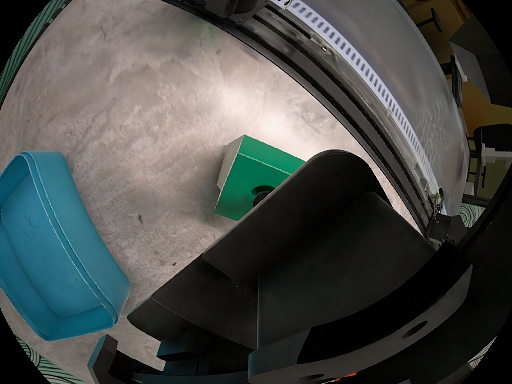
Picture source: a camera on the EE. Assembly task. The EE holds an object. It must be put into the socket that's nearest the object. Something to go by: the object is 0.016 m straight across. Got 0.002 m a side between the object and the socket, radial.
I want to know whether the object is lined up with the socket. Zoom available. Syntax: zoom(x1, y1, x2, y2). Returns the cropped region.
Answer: zoom(220, 150, 320, 250)
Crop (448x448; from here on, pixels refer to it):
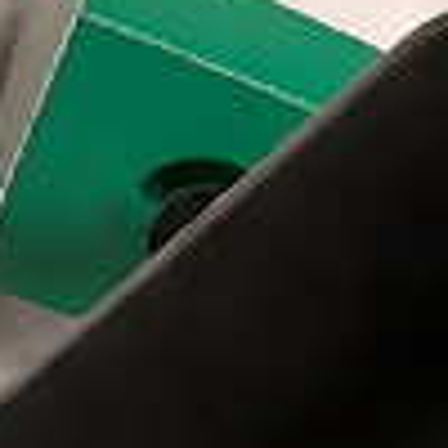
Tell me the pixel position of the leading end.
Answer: x=204, y=232
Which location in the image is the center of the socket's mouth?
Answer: x=202, y=215
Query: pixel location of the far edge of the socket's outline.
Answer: x=199, y=267
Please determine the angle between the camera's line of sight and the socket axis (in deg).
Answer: 41°
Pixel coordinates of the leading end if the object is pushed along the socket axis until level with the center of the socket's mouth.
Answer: x=205, y=215
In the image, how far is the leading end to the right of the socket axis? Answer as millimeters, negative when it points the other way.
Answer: +0.4
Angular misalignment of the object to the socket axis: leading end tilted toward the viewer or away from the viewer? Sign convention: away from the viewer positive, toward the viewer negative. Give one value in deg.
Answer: +15
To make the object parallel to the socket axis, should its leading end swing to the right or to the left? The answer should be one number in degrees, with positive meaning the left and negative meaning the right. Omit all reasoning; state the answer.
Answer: -5
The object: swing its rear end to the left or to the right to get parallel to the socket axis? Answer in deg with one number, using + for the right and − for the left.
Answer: -5
